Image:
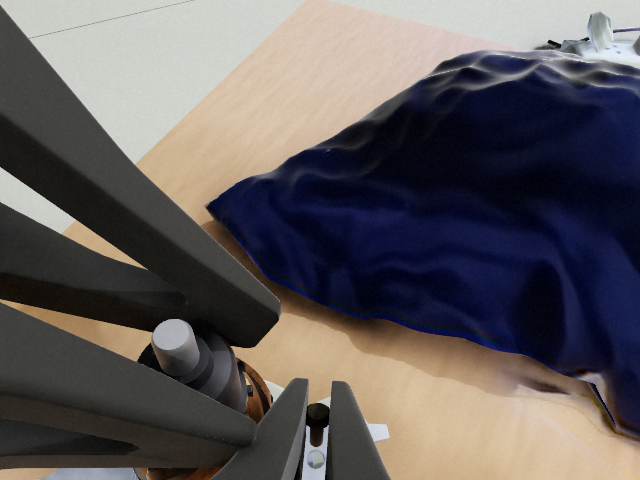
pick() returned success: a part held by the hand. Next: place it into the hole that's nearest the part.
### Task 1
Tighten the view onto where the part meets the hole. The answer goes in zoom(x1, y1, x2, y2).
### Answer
zoom(250, 370, 360, 480)
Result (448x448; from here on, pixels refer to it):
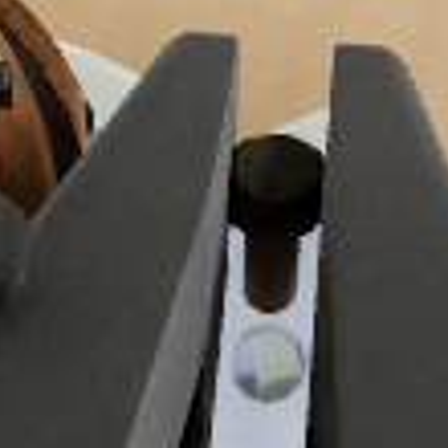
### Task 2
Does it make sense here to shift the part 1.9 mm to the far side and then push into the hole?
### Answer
Not yet. Tilt the part's upper end 16° to the near side, pivoting on its lower end. Then make that move, and guide it straight in.
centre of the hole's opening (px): [266, 363]
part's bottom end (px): [269, 295]
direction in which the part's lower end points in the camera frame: [-0.04, 0.83, 0.56]
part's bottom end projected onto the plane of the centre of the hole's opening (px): [261, 397]
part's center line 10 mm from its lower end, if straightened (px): [275, 219]
